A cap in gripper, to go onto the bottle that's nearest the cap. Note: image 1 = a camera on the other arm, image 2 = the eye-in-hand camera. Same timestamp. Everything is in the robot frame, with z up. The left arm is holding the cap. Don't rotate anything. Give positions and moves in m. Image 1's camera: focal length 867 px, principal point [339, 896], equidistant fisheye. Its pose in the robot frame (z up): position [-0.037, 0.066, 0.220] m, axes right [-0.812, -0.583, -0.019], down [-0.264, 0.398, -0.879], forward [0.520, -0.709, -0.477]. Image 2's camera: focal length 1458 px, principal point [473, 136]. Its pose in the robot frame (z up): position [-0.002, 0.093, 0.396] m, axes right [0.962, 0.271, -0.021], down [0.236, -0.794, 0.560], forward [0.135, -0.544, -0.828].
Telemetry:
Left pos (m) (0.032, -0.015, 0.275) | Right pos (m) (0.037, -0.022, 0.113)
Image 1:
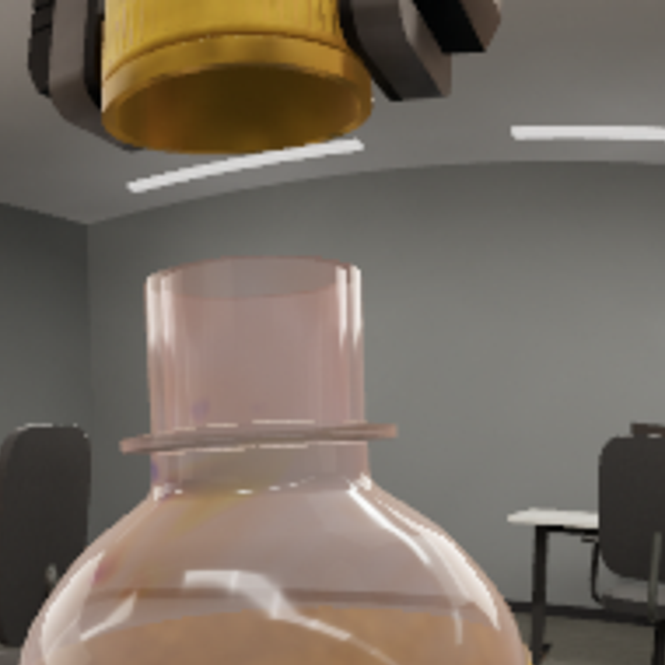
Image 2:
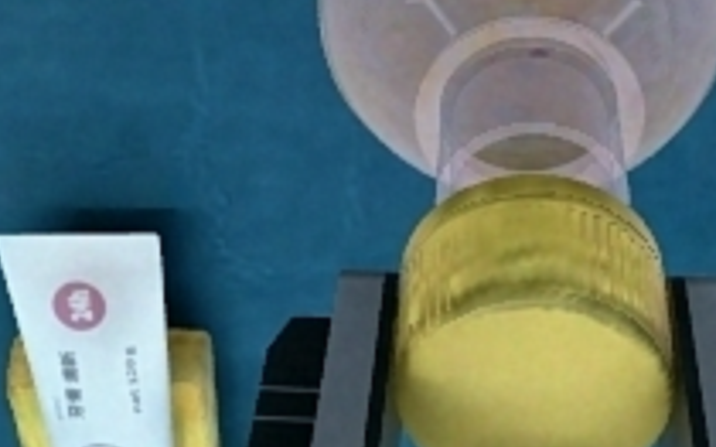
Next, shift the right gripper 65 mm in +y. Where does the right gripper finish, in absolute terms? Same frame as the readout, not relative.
(0.037, 0.043, 0.113)
